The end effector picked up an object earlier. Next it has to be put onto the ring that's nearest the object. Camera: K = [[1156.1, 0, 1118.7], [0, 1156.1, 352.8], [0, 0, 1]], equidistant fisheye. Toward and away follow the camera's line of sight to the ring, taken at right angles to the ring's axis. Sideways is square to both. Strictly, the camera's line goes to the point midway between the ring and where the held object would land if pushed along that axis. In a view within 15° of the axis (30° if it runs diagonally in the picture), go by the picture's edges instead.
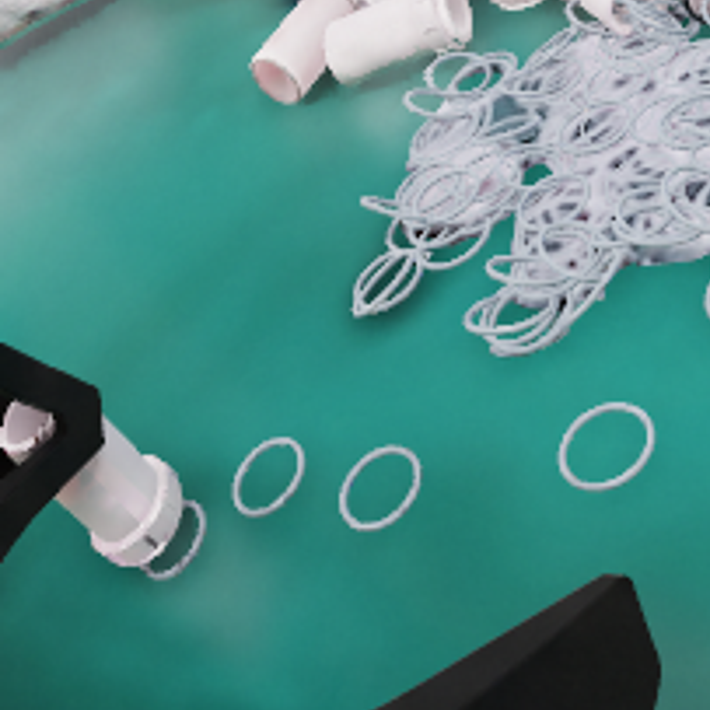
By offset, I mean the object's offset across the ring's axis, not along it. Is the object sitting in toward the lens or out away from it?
out
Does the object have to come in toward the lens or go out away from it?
in
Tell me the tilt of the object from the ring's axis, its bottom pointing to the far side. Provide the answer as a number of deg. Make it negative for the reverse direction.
0
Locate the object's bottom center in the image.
(149, 523)
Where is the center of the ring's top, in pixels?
(170, 537)
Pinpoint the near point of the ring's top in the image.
(190, 556)
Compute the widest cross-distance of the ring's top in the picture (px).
88 px
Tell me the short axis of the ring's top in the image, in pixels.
52 px
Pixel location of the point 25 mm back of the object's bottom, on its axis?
(92, 470)
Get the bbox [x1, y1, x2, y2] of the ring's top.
[138, 498, 203, 578]
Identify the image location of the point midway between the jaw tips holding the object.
(71, 416)
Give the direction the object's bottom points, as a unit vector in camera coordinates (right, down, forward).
[0.04, 0.62, 0.78]
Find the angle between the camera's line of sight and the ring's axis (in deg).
54 degrees
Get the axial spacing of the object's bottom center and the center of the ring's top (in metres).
0.002 m
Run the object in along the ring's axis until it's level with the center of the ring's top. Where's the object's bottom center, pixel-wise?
(153, 527)
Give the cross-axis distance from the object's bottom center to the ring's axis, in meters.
0.009 m
